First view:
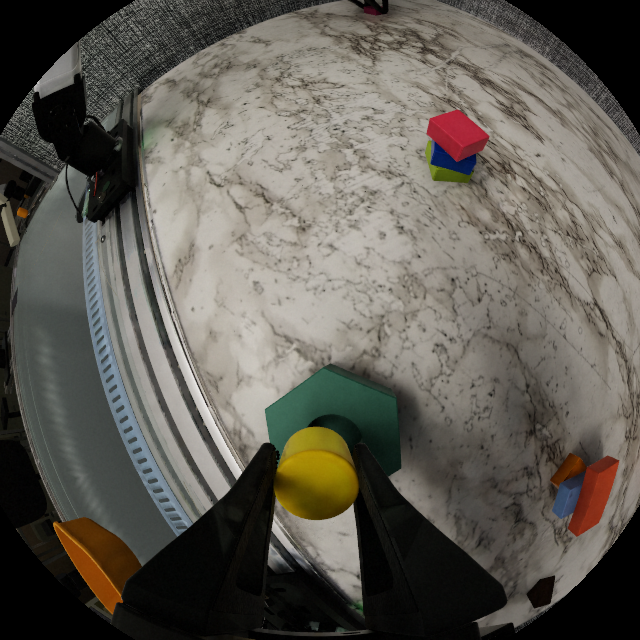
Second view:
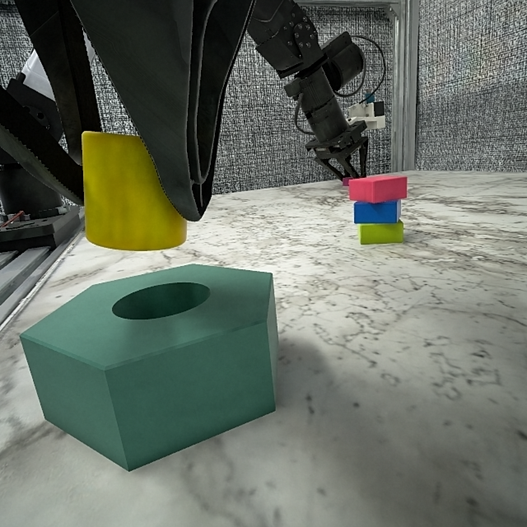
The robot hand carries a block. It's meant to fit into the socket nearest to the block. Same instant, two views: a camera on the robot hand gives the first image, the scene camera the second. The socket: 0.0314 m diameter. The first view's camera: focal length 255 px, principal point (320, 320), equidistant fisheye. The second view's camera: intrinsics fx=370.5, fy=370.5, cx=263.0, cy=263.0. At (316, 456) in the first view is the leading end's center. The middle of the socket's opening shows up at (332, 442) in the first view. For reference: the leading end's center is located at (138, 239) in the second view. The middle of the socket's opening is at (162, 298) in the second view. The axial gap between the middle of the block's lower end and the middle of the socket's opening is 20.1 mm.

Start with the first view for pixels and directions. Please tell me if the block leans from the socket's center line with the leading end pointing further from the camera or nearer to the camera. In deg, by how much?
Further, 5 degrees
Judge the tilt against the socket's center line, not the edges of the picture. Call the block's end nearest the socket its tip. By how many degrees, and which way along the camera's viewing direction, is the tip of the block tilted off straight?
5° away from the camera
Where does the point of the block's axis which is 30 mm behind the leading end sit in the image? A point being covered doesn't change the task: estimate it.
(316, 487)
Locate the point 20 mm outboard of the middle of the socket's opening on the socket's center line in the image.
(327, 457)
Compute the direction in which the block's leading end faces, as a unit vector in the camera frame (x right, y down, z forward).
[-0.02, 0.14, 0.99]
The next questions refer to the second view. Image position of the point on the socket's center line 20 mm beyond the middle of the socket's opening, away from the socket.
(151, 239)
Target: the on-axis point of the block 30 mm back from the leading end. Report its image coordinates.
(138, 139)
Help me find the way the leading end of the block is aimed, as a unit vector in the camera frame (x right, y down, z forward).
[-0.10, 0.95, 0.28]
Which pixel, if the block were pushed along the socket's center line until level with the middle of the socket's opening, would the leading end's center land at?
(149, 298)
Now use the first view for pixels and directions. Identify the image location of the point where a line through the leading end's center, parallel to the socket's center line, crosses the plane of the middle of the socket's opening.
(323, 441)
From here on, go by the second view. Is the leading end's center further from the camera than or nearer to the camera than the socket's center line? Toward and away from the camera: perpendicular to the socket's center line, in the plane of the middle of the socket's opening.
Further
